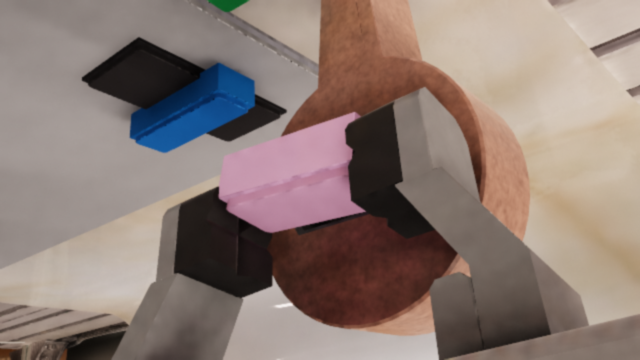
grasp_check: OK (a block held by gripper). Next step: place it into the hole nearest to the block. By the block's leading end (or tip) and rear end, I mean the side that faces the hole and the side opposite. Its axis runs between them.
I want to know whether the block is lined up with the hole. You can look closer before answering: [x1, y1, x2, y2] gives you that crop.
[180, 30, 500, 350]
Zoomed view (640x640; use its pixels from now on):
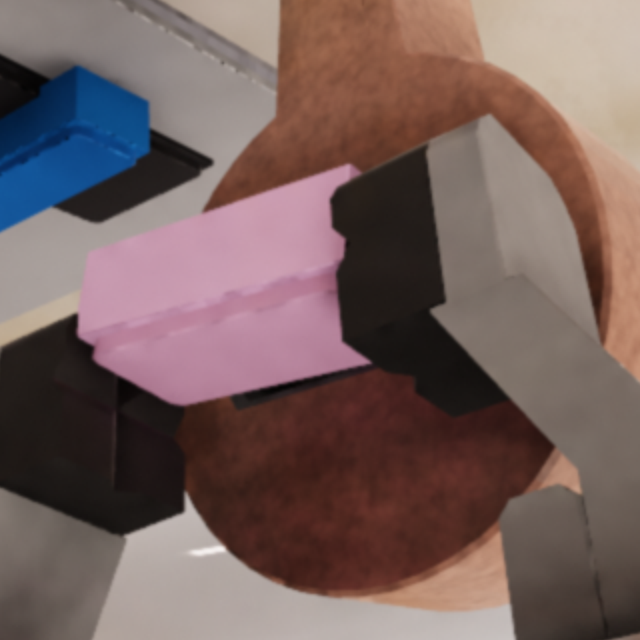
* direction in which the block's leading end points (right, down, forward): [0.60, 0.42, 0.69]
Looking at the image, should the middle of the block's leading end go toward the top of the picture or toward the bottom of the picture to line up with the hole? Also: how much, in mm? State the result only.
4.0 mm up
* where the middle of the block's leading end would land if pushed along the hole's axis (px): [358, 354]
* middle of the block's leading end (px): [302, 333]
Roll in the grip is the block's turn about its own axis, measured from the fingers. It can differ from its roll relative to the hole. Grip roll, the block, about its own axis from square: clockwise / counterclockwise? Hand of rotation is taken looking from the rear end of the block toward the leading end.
clockwise
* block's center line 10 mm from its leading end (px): [241, 292]
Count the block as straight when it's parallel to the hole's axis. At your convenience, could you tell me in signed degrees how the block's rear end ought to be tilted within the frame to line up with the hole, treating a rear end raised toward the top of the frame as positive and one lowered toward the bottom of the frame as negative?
-9.8°
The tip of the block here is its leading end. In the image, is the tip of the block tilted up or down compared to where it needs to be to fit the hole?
down
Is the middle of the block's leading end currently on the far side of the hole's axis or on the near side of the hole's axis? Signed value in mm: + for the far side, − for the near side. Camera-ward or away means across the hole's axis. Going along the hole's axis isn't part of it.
-3.0
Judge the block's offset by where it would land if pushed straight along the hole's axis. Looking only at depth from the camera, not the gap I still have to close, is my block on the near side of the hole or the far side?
It's on the near side.
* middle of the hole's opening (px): [351, 311]
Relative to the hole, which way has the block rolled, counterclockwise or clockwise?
clockwise
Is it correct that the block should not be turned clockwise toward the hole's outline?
Yes
